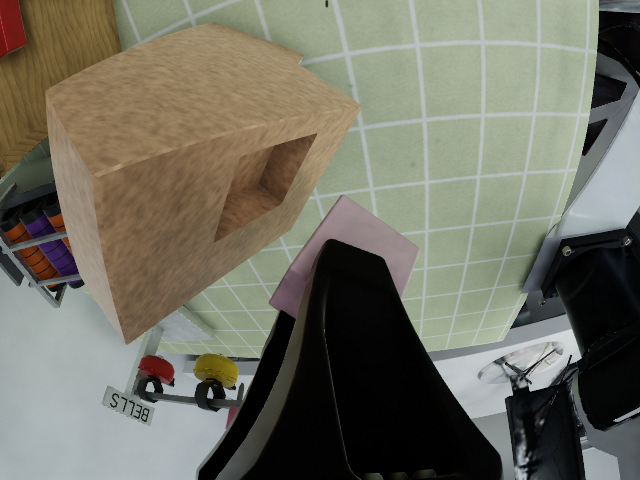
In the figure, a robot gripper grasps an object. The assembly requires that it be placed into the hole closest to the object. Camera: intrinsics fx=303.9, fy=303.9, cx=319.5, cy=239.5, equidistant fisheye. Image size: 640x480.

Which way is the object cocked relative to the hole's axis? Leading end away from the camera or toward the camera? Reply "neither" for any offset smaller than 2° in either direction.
toward
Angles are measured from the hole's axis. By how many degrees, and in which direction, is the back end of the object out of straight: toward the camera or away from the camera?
7.8°, away from the camera
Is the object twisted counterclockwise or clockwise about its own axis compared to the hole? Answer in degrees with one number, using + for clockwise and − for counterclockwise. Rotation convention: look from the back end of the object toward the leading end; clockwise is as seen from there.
-13.0
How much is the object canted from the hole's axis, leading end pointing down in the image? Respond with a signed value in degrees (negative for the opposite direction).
+7.6
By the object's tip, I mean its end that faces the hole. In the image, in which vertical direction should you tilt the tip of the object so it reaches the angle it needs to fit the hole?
Up
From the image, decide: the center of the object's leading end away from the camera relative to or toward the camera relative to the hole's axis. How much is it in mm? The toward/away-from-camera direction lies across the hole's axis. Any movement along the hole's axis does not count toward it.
away, 5.2 mm
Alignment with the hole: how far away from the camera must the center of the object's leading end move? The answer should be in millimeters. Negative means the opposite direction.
-5.2
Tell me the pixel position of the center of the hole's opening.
[265, 186]
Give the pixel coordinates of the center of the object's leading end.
[303, 250]
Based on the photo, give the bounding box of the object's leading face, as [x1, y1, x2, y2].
[266, 192, 342, 304]
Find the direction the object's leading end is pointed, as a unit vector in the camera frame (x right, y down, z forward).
[-0.82, -0.57, 0.00]
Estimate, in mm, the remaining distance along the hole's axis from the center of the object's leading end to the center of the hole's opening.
24.5 mm
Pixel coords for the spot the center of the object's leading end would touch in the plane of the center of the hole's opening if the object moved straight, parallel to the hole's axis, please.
[254, 206]
